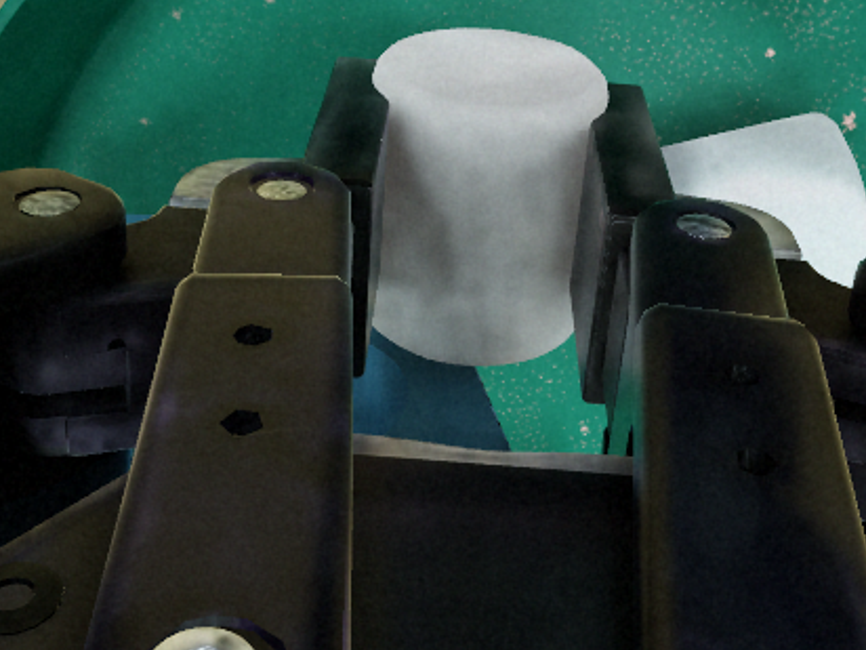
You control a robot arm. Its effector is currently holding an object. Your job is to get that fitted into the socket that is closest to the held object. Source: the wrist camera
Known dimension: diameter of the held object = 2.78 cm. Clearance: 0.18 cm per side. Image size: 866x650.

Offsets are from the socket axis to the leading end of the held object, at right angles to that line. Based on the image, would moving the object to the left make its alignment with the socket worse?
No
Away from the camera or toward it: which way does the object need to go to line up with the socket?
toward
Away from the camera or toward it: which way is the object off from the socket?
away
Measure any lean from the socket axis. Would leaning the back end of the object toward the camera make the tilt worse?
Yes
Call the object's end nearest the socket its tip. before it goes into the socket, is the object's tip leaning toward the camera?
no
